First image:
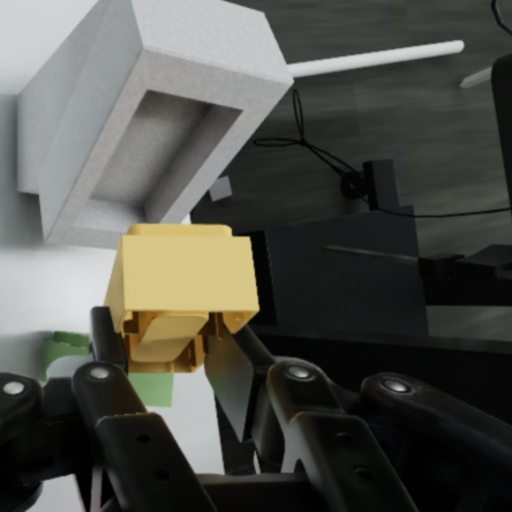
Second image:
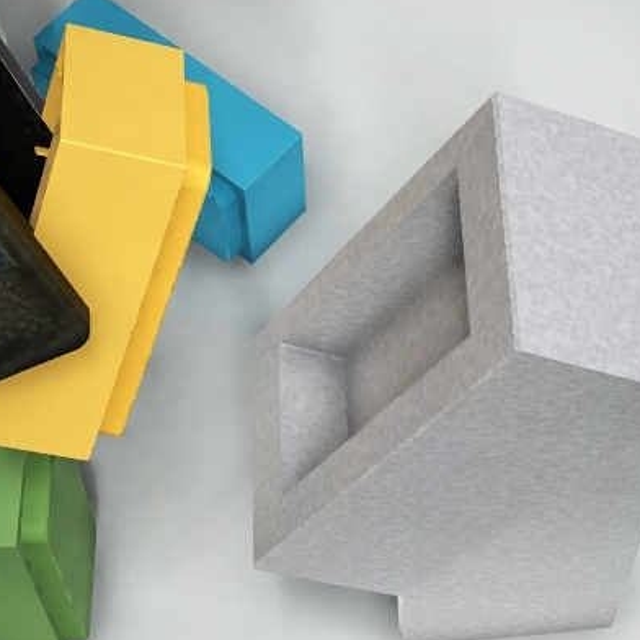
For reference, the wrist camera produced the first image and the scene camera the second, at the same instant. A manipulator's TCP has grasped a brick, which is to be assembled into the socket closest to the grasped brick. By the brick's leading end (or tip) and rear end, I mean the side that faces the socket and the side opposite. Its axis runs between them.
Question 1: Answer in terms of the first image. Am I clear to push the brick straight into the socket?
Not yet. Swing the brick's rear end 8° right and 7° toward the camera, pivoting on its leading end. Turn it 17° clockwise, as seen from its rear end. Move the brick 3.1 mm right and 2.6 mm away from the camera. Then slide it straight in.
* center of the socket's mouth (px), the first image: (148, 174)
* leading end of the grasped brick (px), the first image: (160, 270)
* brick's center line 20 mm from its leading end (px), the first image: (164, 334)
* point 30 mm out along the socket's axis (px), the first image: (166, 248)
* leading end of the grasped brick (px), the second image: (162, 266)
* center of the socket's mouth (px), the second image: (365, 339)
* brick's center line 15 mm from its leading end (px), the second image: (73, 248)
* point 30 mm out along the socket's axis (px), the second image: (208, 300)
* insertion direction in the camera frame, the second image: [0.87, 0.22, 0.43]
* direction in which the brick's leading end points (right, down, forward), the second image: [0.95, 0.18, 0.27]
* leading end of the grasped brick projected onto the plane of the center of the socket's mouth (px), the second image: (365, 318)
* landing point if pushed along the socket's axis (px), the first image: (138, 171)
